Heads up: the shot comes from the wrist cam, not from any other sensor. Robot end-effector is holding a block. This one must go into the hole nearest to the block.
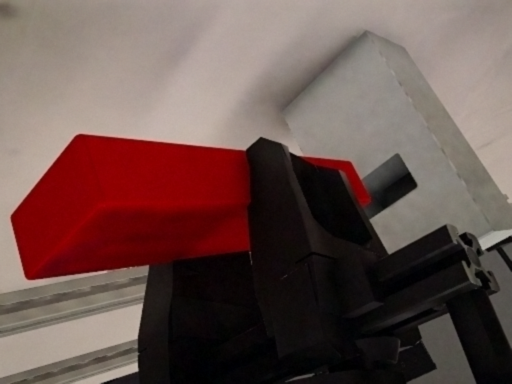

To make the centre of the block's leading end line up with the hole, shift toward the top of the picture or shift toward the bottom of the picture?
up

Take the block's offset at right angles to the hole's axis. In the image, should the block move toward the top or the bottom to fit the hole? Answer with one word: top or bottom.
top

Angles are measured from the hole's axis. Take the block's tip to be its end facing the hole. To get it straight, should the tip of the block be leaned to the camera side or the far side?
Lean it 4° to the camera side.

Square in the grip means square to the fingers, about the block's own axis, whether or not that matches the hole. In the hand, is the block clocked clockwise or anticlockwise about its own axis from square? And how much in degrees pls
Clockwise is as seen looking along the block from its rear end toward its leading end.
anticlockwise, 1°

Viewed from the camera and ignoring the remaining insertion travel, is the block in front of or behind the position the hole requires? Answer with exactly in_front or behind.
in_front

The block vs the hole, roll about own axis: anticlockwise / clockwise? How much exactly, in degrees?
clockwise, 2°

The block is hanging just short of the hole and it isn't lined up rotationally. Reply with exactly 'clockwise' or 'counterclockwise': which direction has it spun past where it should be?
clockwise
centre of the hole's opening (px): (377, 190)
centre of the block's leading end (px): (327, 204)
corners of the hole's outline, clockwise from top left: (340, 194), (398, 152), (418, 186), (357, 227)
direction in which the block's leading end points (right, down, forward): [0.64, 0.01, 0.77]
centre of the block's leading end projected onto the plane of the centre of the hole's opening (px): (398, 204)
